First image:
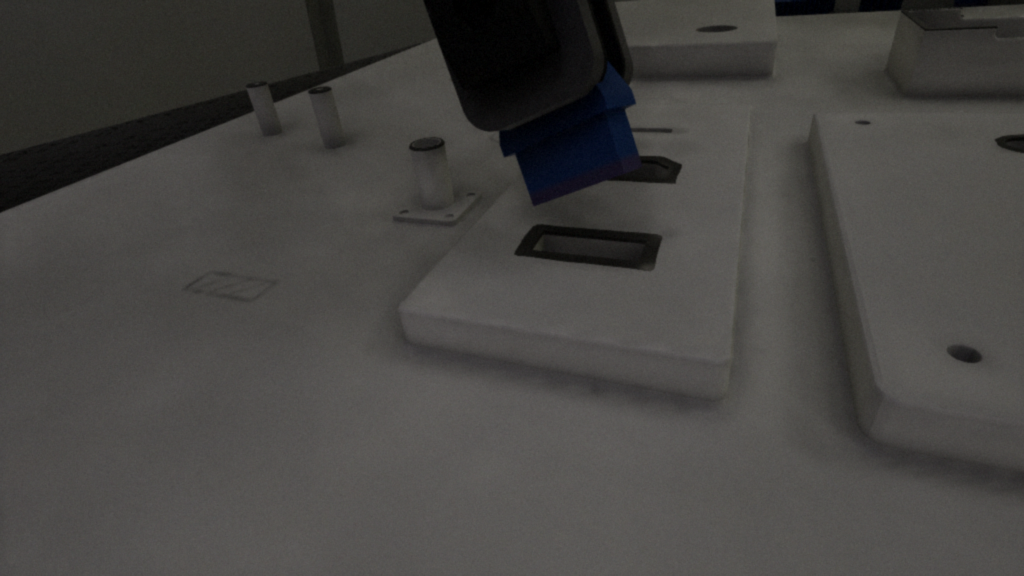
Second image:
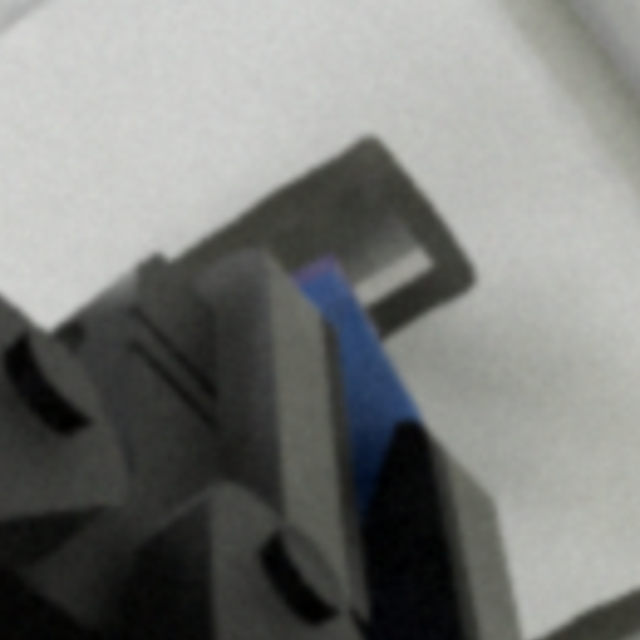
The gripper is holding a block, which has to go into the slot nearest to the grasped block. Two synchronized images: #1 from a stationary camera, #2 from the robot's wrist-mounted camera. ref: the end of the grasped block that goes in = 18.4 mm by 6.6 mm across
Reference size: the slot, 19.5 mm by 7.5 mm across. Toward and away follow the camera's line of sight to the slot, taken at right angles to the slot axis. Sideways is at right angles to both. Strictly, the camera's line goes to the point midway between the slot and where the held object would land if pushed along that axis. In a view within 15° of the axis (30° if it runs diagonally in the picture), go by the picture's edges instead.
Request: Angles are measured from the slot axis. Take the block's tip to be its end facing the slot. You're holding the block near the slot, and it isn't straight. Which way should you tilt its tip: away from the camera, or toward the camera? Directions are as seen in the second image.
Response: toward

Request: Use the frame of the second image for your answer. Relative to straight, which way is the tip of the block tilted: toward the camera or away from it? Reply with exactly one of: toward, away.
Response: away

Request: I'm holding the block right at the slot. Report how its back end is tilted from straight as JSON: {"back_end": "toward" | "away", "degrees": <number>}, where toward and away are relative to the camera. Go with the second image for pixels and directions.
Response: {"back_end": "toward", "degrees": 20}

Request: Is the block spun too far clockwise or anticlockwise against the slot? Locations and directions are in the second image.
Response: clockwise

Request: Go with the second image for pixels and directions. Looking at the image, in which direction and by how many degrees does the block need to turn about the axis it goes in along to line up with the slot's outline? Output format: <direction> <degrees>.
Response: counterclockwise 13

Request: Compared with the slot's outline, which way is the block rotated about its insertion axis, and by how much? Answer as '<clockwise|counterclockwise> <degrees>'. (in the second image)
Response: clockwise 13

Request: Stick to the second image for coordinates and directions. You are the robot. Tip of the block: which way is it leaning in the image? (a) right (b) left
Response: b

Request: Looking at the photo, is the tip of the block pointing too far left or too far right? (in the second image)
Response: It's pointing too far left.
